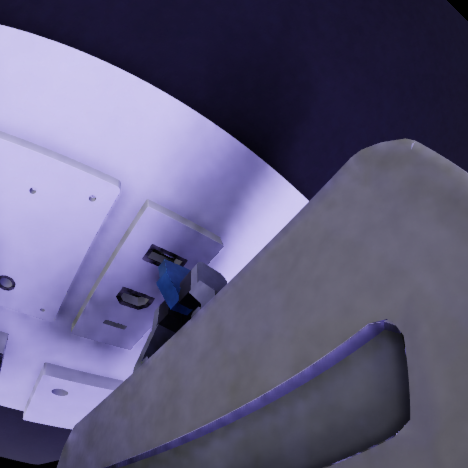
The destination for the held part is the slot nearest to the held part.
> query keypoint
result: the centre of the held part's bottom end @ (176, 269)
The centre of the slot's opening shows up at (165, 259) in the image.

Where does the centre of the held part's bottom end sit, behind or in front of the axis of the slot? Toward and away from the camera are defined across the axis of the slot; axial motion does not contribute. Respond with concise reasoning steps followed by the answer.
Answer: Leading end at (176, 269), slot at (165, 259)
Gap along the axis ≈ 11.6 mm
Pushed straight in, it lands at (173, 255)
Its miss has a component of 2.3 px toward the viewer
Scale that way ≈ 1.38 px/mm
Offset = 2.3 / 1.38 = 1.7 mm
So: In front
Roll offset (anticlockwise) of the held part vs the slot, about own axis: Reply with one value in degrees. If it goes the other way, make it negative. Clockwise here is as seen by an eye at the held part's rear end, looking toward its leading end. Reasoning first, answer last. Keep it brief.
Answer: Across its leading end, its midline runs from (161, 263) to (190, 275)
Matched to the slot, that would run from (161, 263) to (190, 275)
So it's rolled about 0°
So: 0
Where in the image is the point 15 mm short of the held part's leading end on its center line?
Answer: (180, 289)
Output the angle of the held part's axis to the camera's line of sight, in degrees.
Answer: 42°
